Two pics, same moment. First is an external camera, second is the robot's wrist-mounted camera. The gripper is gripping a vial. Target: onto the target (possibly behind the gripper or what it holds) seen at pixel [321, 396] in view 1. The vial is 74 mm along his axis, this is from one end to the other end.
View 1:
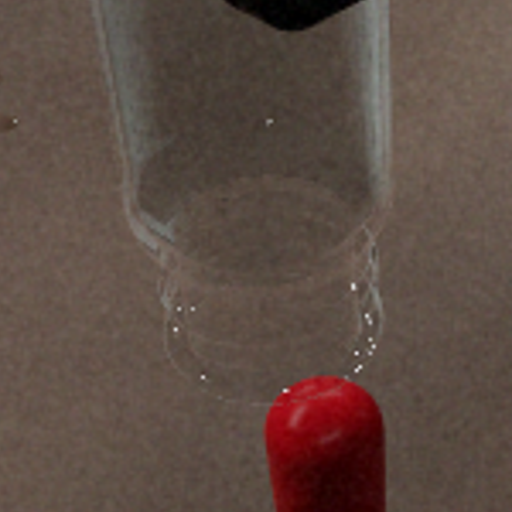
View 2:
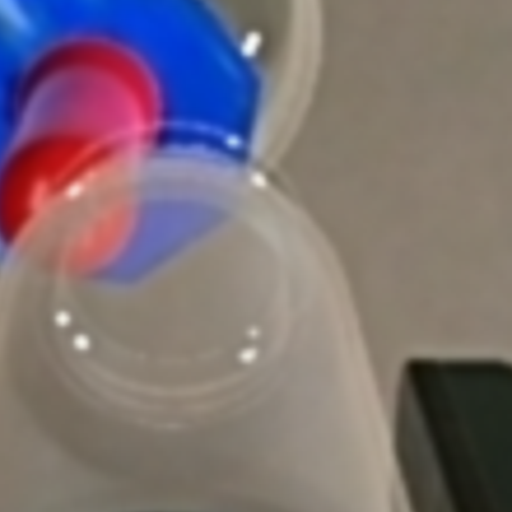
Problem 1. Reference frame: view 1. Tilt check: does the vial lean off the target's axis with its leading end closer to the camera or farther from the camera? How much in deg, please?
Closer, 0.3 degrees

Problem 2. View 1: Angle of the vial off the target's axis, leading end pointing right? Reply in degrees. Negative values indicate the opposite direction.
-0.2

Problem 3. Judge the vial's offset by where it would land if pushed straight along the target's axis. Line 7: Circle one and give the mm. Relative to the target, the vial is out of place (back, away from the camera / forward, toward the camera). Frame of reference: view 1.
Back, away from the camera, 9 mm

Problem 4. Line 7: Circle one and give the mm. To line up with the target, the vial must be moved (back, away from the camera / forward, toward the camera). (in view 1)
Forward, toward the camera, 9 mm

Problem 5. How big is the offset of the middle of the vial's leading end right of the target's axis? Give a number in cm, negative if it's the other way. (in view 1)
-0.4

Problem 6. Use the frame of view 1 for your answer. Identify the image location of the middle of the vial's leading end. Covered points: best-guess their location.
(274, 333)

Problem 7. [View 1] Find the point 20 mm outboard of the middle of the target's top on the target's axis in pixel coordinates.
(308, 244)

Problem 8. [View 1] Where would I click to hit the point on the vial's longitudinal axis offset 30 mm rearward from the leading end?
(249, 93)

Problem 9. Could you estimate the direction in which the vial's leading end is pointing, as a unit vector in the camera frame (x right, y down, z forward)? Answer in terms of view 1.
[0.04, 0.72, 0.70]

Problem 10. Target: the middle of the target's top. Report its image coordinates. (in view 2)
(59, 221)

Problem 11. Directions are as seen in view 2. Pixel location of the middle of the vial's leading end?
(173, 254)

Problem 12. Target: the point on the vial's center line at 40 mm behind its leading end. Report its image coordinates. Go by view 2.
(169, 451)

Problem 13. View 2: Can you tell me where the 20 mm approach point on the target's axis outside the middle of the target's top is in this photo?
(39, 298)

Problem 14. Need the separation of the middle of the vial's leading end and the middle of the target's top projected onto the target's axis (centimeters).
0.1 cm

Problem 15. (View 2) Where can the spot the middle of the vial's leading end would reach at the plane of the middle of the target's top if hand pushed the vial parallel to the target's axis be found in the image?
(173, 250)

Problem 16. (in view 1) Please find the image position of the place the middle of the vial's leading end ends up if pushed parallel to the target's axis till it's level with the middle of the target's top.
(275, 342)
